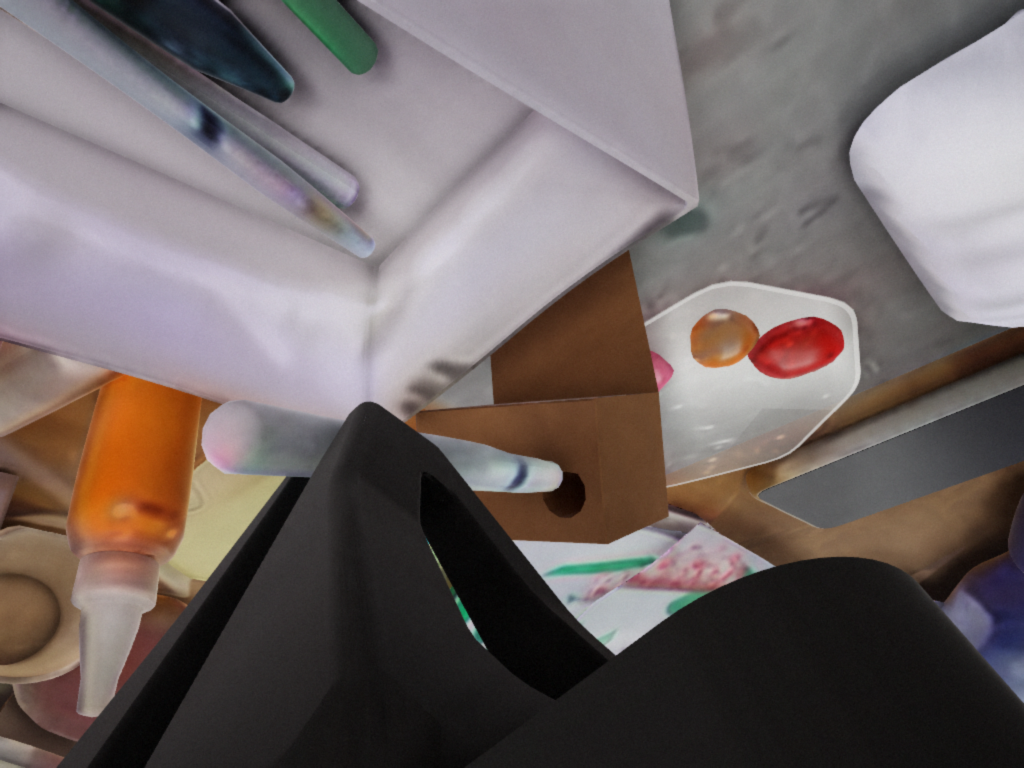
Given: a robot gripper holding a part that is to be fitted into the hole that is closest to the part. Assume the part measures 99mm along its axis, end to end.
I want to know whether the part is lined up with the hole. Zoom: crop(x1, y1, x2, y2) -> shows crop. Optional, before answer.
crop(450, 380, 610, 540)
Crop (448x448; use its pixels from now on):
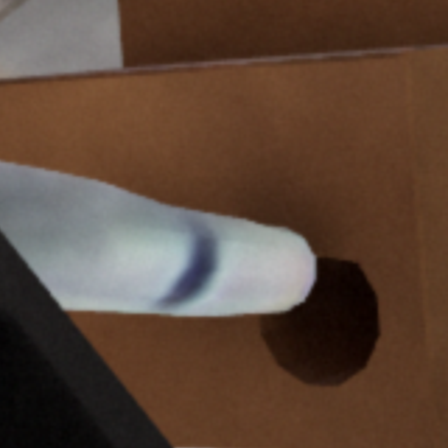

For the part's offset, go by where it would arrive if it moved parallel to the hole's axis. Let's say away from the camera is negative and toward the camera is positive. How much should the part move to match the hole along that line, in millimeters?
+0.9 mm

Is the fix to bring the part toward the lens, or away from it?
Toward the lens, 0.9 mm.

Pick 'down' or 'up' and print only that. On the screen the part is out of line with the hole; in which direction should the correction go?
down

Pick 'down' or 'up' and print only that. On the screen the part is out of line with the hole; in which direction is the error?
up

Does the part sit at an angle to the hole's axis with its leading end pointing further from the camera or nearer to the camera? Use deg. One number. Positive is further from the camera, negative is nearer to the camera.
+12

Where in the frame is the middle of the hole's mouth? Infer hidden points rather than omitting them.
[317, 314]

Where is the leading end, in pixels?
[283, 270]

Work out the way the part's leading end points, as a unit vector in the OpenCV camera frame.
[0.40, 0.15, 0.90]

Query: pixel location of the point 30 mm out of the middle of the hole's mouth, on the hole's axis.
[100, 379]

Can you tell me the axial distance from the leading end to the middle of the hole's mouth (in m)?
0.0017 m

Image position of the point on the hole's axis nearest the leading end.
[306, 318]

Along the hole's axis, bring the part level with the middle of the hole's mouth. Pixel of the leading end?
[294, 267]

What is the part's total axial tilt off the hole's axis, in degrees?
14 deg

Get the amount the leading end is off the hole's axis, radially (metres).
0.0042 m
